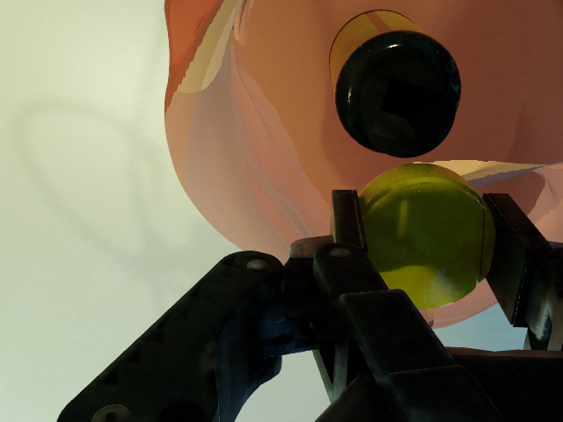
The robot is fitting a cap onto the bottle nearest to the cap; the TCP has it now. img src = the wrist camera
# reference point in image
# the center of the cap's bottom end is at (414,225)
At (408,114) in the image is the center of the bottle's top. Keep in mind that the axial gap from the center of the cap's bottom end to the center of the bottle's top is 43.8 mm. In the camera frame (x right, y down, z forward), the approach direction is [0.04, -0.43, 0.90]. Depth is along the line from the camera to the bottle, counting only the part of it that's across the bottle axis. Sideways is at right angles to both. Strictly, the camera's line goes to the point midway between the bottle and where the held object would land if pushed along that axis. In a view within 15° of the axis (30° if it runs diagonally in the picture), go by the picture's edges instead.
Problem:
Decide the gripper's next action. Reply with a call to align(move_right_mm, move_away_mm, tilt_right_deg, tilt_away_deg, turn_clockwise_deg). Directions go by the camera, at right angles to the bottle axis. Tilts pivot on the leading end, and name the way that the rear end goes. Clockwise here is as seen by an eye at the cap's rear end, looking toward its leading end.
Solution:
align(12.8, -17.7, -1, 1, 0)
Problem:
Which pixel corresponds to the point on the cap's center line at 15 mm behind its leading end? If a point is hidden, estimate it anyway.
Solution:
(424,249)
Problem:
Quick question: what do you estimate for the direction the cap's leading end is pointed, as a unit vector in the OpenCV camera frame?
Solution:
[0.03, -0.42, 0.91]
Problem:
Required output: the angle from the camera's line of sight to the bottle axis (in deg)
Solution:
19 degrees
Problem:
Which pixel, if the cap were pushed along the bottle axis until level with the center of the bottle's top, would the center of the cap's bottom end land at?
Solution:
(394,171)
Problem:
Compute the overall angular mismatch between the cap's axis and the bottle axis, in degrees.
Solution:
1 degree
